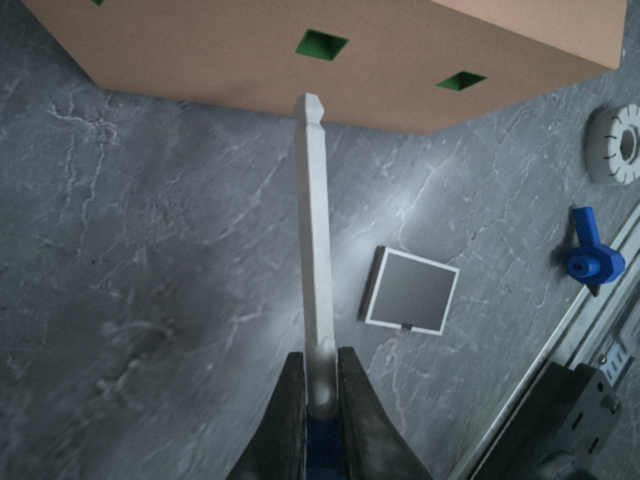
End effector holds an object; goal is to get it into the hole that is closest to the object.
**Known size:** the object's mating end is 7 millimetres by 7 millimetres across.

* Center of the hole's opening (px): [321, 46]
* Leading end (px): [307, 95]
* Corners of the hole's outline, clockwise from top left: [309, 30], [347, 40], [331, 60], [296, 52]
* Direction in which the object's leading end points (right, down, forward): [-0.05, -0.99, -0.10]
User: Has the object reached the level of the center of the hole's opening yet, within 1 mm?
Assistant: No
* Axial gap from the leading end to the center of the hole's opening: 11.5 mm
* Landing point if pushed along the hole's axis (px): [307, 55]
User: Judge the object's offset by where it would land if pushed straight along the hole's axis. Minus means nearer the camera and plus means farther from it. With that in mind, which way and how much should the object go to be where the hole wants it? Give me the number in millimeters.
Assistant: -4.8 mm
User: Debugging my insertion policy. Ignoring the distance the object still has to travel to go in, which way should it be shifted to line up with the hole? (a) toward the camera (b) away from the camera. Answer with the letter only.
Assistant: a
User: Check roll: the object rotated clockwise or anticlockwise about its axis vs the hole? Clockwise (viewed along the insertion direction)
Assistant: Clockwise
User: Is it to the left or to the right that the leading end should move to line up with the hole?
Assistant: Right
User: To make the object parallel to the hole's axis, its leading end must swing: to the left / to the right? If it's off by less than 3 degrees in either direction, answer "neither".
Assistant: Right
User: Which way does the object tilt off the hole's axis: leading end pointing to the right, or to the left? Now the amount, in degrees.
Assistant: Left, 4 degrees
